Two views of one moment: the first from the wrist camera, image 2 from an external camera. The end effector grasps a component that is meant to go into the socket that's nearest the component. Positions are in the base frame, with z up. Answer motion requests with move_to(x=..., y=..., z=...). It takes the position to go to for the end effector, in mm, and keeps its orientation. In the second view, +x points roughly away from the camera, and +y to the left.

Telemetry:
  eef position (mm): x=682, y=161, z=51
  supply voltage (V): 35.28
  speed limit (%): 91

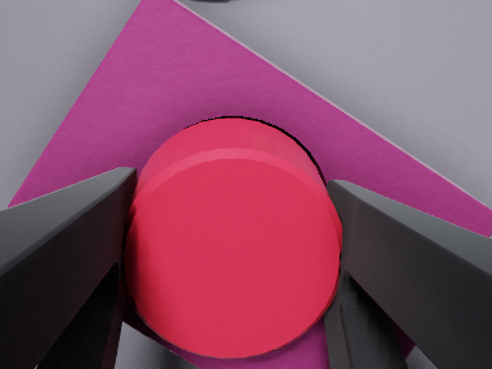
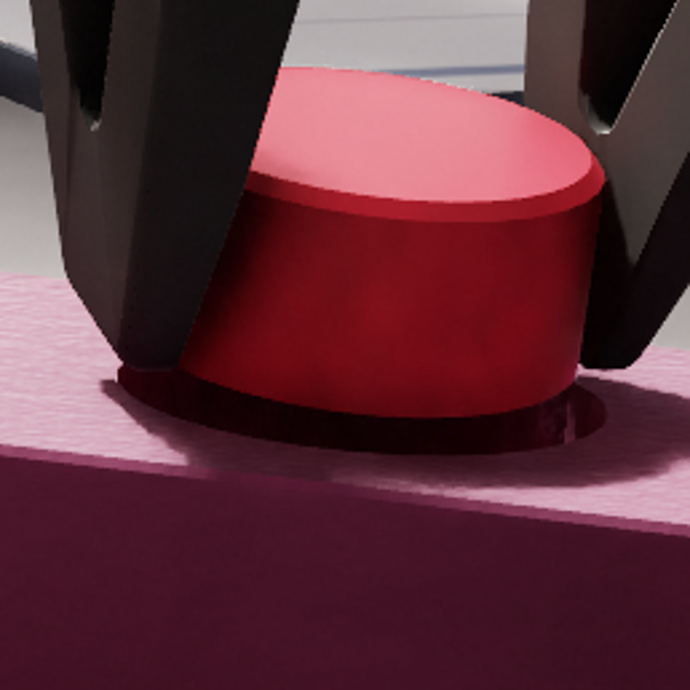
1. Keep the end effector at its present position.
move_to(x=682, y=161, z=51)
